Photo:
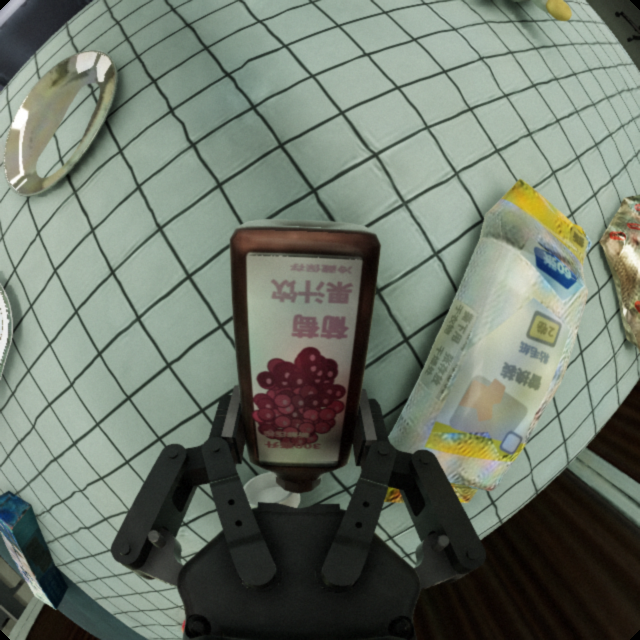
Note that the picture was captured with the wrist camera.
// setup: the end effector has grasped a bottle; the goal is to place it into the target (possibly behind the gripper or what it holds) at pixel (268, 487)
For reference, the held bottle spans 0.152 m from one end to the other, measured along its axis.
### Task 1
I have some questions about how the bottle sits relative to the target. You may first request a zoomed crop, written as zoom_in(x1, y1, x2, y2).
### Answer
zoom_in(200, 290, 460, 550)
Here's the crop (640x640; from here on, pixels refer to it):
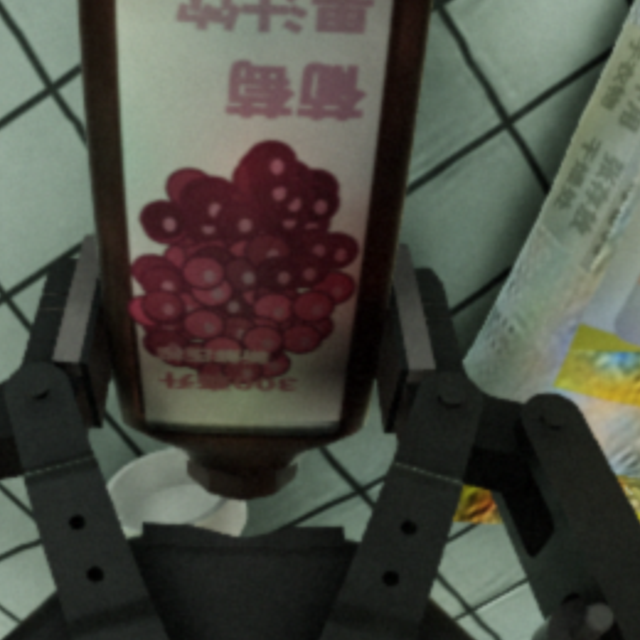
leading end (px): x=242, y=453
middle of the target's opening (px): x=168, y=486
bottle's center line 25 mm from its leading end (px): x=243, y=392
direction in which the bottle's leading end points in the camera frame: [-0.05, 0.91, 0.41]
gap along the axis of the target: 6.3 mm
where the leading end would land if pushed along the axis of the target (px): x=247, y=470
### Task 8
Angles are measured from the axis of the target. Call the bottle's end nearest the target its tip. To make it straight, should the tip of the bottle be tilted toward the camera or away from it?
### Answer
The tip should be tilted 19° toward the camera.
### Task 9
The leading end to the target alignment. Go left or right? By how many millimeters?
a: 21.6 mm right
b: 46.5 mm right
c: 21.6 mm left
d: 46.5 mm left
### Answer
c
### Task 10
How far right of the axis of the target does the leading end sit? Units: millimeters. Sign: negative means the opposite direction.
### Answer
+21.6
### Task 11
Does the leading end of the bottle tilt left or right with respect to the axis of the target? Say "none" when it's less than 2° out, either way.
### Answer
left
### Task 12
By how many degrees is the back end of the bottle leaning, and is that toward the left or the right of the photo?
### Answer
8°, toward the right.
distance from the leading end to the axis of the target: 21.7 mm
